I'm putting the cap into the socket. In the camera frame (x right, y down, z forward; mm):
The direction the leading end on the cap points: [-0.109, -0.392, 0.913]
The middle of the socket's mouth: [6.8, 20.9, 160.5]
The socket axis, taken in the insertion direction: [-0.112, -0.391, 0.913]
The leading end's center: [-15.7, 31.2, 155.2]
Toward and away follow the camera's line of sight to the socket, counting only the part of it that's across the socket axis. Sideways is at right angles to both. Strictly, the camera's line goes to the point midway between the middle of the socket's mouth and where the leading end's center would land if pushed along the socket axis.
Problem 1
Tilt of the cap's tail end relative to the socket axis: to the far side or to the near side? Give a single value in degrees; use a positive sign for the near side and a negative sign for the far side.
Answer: -0.1
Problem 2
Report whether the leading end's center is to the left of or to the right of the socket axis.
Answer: Left
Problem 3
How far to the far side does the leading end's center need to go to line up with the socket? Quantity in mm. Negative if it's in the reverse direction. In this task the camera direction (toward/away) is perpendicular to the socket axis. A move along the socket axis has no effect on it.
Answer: -4
